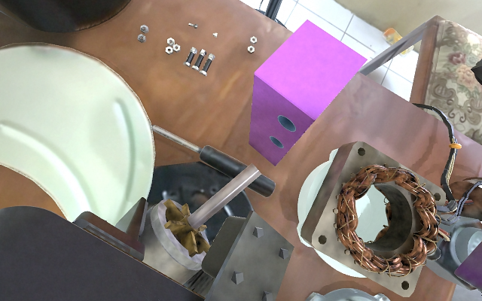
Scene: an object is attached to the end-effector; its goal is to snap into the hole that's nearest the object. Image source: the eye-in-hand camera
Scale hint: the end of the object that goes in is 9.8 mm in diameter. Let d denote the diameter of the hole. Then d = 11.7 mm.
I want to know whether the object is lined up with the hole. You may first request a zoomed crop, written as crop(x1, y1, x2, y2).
crop(210, 120, 310, 220)
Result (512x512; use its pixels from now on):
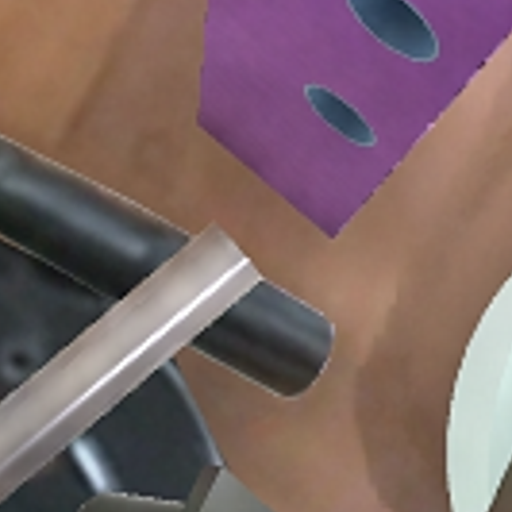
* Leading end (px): (238, 249)
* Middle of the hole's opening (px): (339, 115)
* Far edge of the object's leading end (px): (238, 250)
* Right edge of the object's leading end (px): (263, 278)
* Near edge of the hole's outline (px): (348, 105)
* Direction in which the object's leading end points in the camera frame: [0.76, -0.65, 0.01]
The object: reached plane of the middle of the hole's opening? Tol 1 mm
No
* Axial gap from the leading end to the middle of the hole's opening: 24.8 mm
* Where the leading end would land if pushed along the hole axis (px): (357, 115)
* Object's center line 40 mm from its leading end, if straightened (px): (32, 483)
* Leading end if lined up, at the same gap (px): (225, 244)
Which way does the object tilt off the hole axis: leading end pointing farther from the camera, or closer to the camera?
Closer
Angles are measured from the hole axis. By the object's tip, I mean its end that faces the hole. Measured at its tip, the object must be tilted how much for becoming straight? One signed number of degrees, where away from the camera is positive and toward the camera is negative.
+8°
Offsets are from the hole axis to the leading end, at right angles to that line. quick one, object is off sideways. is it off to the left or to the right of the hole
to the right
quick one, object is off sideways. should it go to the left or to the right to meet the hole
to the left
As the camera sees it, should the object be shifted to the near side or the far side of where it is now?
the far side
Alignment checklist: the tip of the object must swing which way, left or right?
left
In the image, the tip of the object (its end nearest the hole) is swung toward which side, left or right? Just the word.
right
